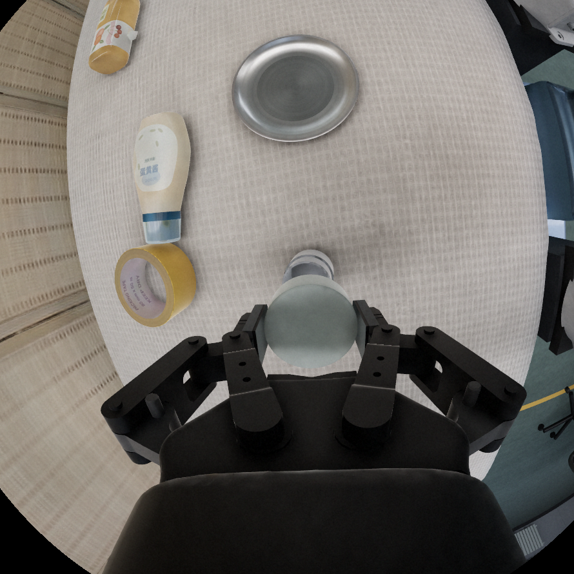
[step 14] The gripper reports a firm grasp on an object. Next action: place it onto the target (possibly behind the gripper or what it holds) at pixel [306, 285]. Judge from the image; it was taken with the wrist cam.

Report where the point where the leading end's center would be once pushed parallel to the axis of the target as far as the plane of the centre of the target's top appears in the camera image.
x=317, y=281
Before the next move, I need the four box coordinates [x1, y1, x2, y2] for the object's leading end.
[269, 274, 351, 350]
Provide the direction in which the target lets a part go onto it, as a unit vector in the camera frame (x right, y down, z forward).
[0.12, -0.20, 0.97]
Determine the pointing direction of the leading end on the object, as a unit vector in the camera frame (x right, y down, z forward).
[0.03, -0.19, 0.98]
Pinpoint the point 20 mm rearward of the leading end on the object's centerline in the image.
x=310, y=328
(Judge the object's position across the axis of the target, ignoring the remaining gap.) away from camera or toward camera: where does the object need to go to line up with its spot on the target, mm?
away from camera, 6.9 mm
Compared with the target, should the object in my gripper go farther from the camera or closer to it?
It should go farther from the camera.
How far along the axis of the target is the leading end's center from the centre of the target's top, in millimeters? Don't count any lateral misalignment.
Hard to tell at this size: about 69 to 94 mm. A closer look would settle it.
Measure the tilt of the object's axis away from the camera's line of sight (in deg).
23°
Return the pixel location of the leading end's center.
x=310, y=314
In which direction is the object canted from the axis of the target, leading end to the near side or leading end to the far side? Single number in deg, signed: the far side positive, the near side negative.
+2
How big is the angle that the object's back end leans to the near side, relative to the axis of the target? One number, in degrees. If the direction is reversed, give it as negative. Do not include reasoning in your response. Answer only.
+2
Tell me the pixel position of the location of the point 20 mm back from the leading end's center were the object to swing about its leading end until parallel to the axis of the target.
x=307, y=329
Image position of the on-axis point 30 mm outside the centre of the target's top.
x=302, y=296
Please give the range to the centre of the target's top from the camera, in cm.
23.4 cm
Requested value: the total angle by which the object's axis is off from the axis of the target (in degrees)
6°
